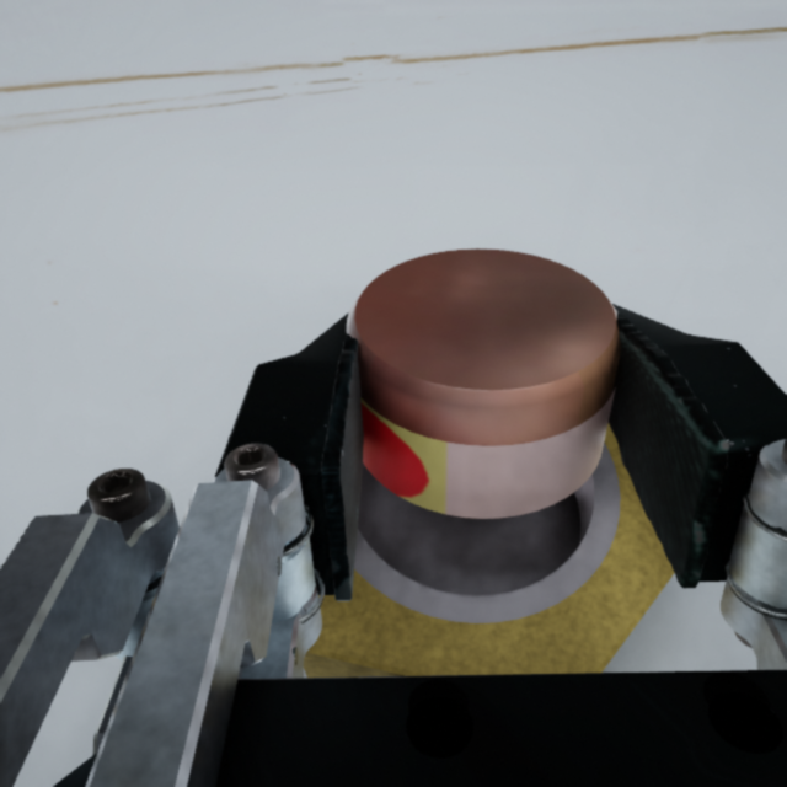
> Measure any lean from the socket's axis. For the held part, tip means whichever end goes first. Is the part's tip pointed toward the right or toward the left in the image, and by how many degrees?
Toward the right, 3°

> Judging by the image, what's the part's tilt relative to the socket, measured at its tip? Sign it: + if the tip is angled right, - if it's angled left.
3°

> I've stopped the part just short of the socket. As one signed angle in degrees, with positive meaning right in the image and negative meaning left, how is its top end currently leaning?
-3°

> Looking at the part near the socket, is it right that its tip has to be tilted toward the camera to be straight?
No

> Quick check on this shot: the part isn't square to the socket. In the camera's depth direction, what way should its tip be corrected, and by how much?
Away from the camera, 12°

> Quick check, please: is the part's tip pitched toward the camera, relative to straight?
Yes

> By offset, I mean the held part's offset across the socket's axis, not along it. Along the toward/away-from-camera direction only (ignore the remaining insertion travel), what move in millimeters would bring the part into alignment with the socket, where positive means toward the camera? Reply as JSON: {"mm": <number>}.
{"mm": 5.7}

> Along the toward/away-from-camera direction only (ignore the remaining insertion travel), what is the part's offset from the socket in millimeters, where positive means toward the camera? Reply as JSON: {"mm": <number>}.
{"mm": -5.7}

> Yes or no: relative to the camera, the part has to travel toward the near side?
Yes
